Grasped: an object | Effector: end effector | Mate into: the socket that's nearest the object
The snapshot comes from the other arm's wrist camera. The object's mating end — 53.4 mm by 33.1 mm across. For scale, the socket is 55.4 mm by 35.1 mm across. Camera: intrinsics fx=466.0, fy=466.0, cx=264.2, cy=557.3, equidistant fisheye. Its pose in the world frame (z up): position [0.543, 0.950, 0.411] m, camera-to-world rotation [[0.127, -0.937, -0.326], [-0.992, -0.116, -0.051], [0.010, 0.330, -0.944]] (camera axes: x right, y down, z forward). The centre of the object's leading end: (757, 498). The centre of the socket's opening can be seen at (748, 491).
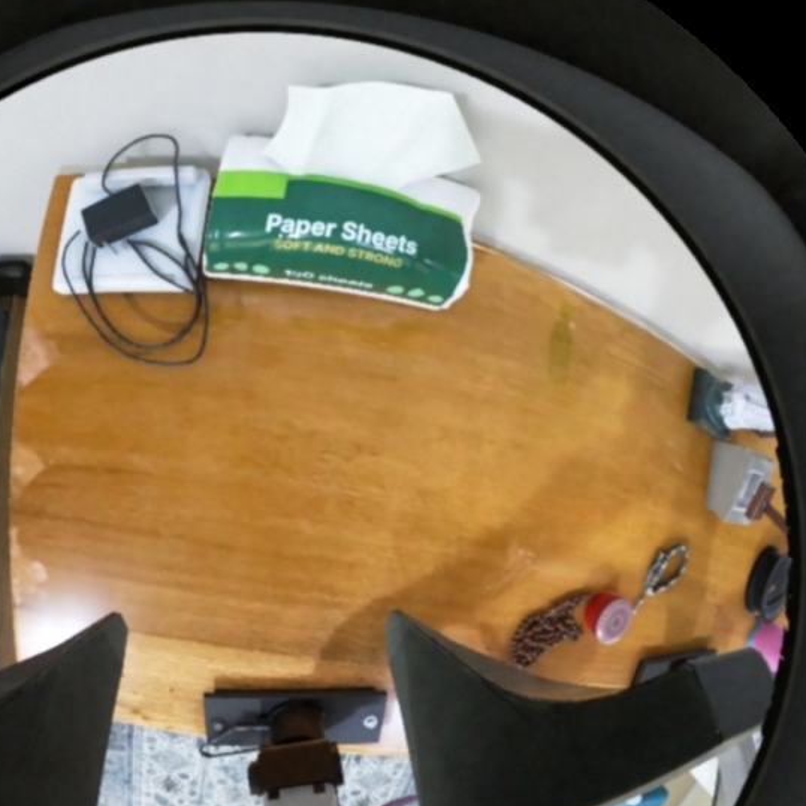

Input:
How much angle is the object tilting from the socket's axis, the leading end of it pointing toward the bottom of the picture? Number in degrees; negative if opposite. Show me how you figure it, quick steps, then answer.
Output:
Leading end at (757, 498)
50 mm back along its center line: (780, 522)
If it were straight, that would be at (780, 520)
The difference has a component of 1.3 px toward the bottom of the picture
At about 0.74 px/mm, that's 1.3 / 0.74 = 1.8 mm
Its back end leans asin(1.8 / 50) = 2° that way, so its leading end points toward the top of the picture
=> -2
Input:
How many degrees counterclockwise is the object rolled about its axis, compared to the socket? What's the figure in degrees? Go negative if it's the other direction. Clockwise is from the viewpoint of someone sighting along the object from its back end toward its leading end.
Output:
1
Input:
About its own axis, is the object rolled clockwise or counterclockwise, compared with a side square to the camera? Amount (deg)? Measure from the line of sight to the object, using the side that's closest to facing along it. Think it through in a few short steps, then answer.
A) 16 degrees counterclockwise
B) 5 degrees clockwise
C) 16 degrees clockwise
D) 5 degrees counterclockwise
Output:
Across its leading end, its midline runs from (748, 514) to (765, 481)
Square to the camera, that would run from (746, 514) to (767, 482)
So it's rolled about 16° counterclockwise
=> A
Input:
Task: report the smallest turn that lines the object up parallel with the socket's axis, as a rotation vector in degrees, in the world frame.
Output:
[-4, 3, -1]
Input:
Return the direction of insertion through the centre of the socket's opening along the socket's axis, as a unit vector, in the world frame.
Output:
[0.33, 0.00, -0.95]
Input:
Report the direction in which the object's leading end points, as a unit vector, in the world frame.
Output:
[0.37, 0.07, -0.93]
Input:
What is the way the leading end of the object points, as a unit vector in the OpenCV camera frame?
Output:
[-0.03, -0.66, 0.75]
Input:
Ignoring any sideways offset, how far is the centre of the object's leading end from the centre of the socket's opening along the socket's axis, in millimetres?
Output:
Can't tell exactly at this size: probably 5 to 81 mm. A closer look would settle it.
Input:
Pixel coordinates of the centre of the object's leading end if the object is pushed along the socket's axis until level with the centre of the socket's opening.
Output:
(745, 487)
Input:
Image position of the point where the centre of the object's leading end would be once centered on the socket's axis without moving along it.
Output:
(760, 501)
